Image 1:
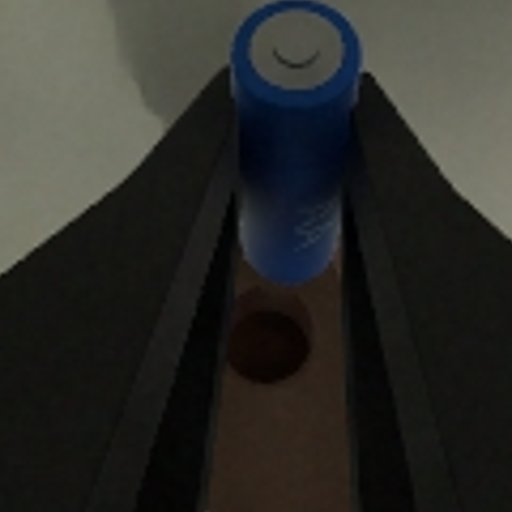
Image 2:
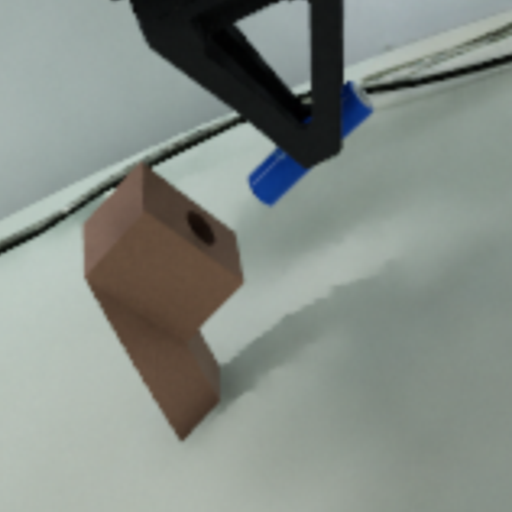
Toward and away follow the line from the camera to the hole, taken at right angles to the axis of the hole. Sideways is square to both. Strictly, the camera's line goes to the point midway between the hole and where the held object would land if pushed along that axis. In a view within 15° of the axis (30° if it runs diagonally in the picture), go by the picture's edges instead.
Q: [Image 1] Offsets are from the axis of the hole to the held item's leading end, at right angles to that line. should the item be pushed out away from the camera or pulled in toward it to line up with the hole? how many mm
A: pulled in toward the camera, 5.0 mm
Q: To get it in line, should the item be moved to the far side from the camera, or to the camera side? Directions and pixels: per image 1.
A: To the camera side, 5.0 mm.
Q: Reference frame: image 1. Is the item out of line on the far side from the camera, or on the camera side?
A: On the far side from the camera, 5.0 mm.
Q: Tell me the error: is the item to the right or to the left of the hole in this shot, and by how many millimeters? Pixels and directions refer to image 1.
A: To the right, 3.0 millimeters
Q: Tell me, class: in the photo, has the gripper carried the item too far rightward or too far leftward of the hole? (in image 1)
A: It has carried it too far rightward.
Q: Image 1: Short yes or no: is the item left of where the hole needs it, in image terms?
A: No
